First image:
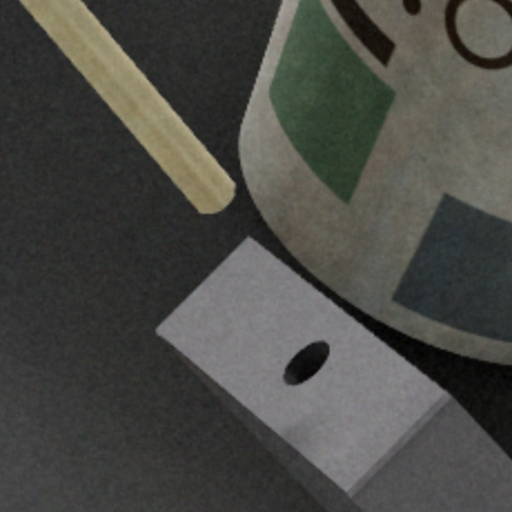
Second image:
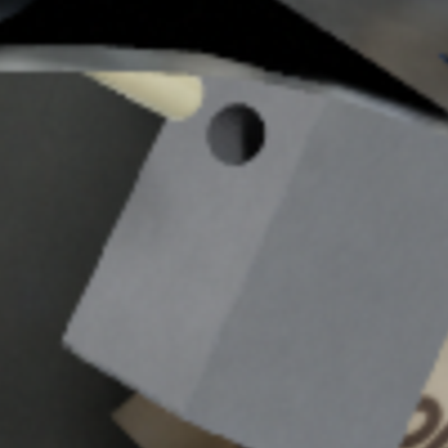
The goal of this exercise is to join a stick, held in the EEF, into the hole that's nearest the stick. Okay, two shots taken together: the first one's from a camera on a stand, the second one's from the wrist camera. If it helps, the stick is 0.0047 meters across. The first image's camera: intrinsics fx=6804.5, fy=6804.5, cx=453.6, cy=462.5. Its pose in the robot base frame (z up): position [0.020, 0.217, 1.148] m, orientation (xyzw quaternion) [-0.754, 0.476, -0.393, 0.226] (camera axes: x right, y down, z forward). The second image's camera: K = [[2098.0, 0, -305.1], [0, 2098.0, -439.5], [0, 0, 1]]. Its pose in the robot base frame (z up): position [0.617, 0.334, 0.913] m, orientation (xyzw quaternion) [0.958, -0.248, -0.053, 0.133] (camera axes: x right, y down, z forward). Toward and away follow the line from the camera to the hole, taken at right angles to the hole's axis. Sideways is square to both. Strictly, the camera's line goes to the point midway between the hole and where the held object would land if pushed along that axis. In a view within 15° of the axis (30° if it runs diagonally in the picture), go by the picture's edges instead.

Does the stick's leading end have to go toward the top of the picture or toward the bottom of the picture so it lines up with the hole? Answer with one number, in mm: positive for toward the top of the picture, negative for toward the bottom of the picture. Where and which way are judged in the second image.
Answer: +3.3

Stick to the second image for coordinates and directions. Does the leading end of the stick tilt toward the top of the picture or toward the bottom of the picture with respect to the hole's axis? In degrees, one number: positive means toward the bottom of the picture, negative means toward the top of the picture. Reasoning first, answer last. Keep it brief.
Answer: Leading end at (181, 95)
10 mm back along its center line: (132, 68)
If it were straight, that would be at (130, 61)
The difference has a component of 7.1 px toward the bottom of the picture
At about 10.95 px/mm, that's 7.1 / 10.95 = 0.6 mm
Its rear end leans asin(0.6 / 10) = 3° that way, so its leading end points toward the top of the picture
So: -3
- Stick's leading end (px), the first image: (219, 200)
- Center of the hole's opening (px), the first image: (306, 363)
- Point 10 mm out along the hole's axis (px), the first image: (248, 302)
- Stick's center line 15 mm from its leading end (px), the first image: (137, 103)
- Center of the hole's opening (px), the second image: (235, 134)
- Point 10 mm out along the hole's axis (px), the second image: (191, 104)
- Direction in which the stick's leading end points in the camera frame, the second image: [0.59, 0.41, 0.69]
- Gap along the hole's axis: 21.1 mm
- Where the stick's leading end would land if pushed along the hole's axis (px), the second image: (277, 159)
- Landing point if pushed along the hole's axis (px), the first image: (341, 330)

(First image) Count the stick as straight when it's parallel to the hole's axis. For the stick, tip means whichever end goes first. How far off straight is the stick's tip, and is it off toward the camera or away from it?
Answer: 3°, away from the camera

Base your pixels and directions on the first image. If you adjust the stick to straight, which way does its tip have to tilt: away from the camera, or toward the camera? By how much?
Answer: Toward the camera, 3 degrees

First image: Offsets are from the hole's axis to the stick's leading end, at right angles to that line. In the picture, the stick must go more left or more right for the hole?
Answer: More left

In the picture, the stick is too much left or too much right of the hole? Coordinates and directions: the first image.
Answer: Too much right
